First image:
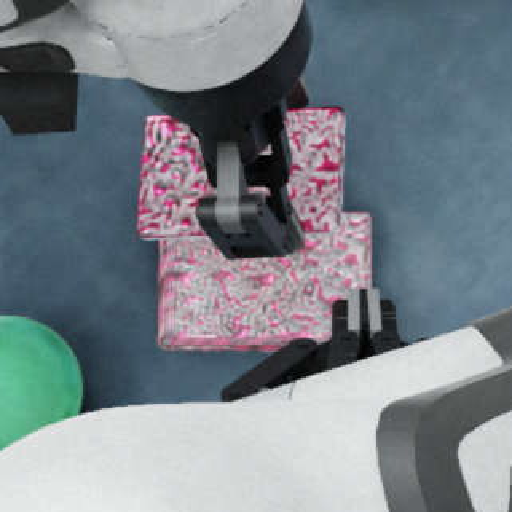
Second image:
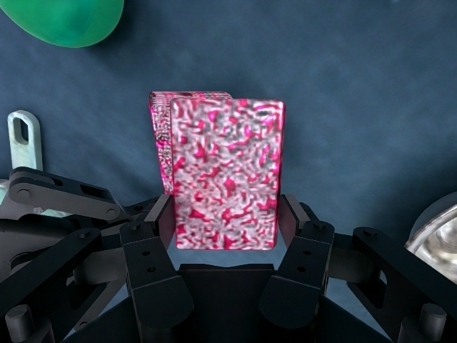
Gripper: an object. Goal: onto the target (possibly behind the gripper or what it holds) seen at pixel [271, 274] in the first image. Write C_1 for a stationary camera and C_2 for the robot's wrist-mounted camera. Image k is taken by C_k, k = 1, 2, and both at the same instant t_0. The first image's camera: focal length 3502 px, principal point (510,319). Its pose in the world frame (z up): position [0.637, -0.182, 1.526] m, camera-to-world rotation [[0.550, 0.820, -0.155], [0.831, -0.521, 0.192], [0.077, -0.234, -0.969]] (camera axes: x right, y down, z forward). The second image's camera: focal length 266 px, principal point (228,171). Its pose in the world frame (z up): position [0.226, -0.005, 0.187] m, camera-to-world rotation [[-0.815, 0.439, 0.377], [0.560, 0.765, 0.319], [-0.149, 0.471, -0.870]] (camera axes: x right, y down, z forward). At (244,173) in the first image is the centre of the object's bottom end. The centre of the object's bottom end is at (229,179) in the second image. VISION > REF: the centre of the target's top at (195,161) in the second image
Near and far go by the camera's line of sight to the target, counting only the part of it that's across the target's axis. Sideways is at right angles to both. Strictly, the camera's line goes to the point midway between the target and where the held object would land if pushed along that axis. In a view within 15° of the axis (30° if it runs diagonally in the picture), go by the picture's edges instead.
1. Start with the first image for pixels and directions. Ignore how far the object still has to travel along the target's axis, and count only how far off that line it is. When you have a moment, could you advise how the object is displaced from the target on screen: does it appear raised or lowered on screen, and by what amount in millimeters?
Raised, 33 mm
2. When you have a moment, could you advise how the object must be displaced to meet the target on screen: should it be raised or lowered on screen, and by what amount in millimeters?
Lowered, 33 mm
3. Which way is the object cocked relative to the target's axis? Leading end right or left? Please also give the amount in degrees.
right, 12°
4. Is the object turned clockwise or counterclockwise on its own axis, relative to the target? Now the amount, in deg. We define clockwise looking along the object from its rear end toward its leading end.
clockwise, 1°
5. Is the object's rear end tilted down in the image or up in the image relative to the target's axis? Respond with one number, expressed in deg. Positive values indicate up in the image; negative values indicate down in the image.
+9
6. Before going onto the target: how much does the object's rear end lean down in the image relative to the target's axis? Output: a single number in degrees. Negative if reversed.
-9
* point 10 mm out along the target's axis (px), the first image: (271,268)
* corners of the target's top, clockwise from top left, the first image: (171,209), (372,211), (372,340), (169,338)
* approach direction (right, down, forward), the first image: [-0.08, 0.23, 0.97]
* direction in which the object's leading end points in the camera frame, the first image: [0.13, 0.38, 0.92]
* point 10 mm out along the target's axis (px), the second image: (191,167)
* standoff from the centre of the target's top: 46 mm
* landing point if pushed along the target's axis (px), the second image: (238,148)
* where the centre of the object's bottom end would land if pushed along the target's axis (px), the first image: (243,201)
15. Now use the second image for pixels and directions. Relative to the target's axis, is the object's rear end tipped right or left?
right
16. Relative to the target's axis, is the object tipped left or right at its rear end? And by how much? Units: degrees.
right, 3°
